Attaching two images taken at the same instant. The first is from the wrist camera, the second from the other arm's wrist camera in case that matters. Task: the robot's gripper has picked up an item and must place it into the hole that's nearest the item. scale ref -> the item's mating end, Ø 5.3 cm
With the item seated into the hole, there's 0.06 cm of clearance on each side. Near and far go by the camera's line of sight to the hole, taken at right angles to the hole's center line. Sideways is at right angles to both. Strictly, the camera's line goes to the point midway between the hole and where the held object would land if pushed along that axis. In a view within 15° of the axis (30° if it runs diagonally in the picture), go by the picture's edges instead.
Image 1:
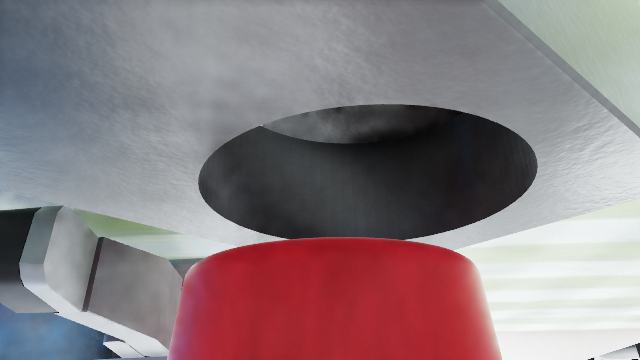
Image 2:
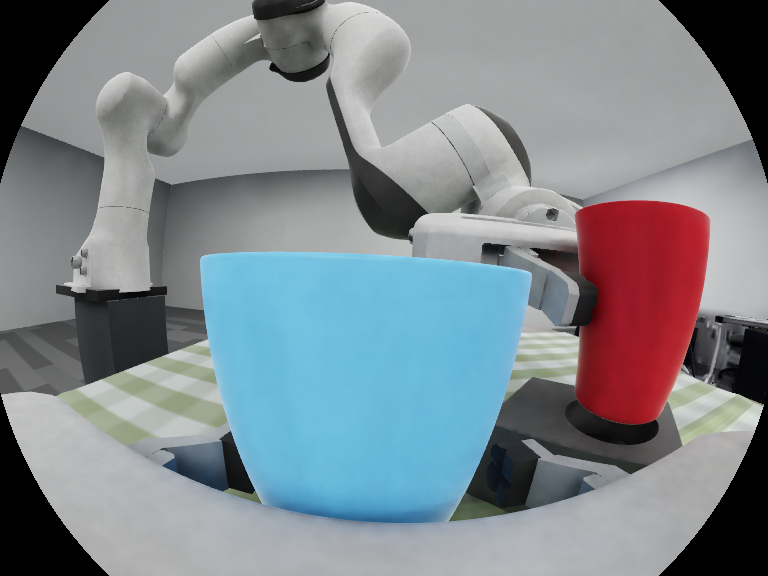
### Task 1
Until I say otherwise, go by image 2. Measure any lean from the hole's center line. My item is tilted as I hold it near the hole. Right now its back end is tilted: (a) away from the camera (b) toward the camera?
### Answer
b
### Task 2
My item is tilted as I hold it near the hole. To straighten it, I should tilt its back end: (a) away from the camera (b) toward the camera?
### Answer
a
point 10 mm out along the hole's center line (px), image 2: (618, 399)
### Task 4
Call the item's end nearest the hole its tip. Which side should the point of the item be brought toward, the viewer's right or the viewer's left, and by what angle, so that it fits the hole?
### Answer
The viewer's right, 2°
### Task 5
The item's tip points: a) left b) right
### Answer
a
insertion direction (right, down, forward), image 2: [-0.05, 1.00, 0.05]
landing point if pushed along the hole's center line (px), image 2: (610, 423)
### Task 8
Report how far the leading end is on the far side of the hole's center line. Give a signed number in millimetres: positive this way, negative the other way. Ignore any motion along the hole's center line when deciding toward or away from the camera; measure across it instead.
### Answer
-8
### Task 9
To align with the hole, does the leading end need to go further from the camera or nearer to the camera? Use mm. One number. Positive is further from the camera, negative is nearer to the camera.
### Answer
8
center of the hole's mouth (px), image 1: (364, 192)
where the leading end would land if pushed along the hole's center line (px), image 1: (329, 205)
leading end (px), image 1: (331, 272)
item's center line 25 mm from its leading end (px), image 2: (631, 349)
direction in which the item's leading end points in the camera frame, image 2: [-0.04, 0.99, 0.10]
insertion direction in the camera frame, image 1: [-0.02, -0.91, 0.42]
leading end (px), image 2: (617, 401)
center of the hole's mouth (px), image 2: (612, 417)
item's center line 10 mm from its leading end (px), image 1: (332, 334)
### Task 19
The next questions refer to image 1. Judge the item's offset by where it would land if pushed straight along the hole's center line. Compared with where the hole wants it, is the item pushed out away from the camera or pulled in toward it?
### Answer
Pushed out
